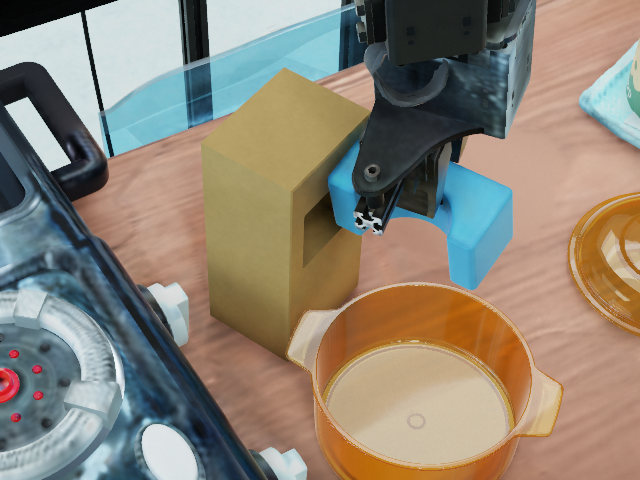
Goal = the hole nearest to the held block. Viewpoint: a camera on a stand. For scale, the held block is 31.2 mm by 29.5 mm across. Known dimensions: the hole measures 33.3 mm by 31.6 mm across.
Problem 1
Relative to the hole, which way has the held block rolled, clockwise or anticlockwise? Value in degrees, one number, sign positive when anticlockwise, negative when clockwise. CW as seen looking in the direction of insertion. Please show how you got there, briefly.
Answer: Across its leading end, its midline runs from (329, 201) to (372, 147)
Matched to the hole, that would run from (328, 197) to (373, 151)
So it's rolled about 10° anticlockwise
Answer: +10
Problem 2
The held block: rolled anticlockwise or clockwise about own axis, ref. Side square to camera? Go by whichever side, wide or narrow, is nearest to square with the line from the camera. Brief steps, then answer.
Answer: Across its leading end, its midline runs from (329, 201) to (372, 147)
Square to the camera, that would run from (334, 209) to (368, 138)
So it's rolled about 30° clockwise
Answer: Clockwise
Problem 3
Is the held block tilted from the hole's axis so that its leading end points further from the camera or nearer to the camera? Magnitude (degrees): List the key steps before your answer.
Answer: Leading end at (351, 174)
50 mm back along its center line: (461, 226)
If it were straight, that would be at (460, 231)
The difference has a component of 1.8 px nearer to the camera
At about 0.74 px/mm, that's 1.8 / 0.74 = 2.4 mm
Its back end leans asin(2.4 / 50) = 3° that way, so its leading end points further from the camera
Answer: Further, 3 degrees
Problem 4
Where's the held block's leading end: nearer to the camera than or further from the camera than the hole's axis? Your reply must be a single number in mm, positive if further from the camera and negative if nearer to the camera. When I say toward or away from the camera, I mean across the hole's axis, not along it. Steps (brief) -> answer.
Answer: Leading end at (351, 174), hole at (328, 217)
Gap along the axis ≈ 2.3 mm
Pushed straight in, it lands at (346, 171)
Its miss has a component of 5.7 px nearer to the camera
Scale that way ≈ 0.93 px/mm
Offset = 5.7 / 0.93 = 6.1 mm
Answer: -6.1
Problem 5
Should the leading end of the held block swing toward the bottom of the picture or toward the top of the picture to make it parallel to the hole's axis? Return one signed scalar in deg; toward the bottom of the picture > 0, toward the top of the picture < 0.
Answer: -2
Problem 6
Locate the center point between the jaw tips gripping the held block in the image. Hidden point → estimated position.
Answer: (420, 178)
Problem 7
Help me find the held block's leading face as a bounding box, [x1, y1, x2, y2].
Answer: [324, 123, 376, 223]
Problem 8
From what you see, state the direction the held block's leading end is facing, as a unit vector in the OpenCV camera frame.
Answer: [-0.82, -0.41, 0.41]
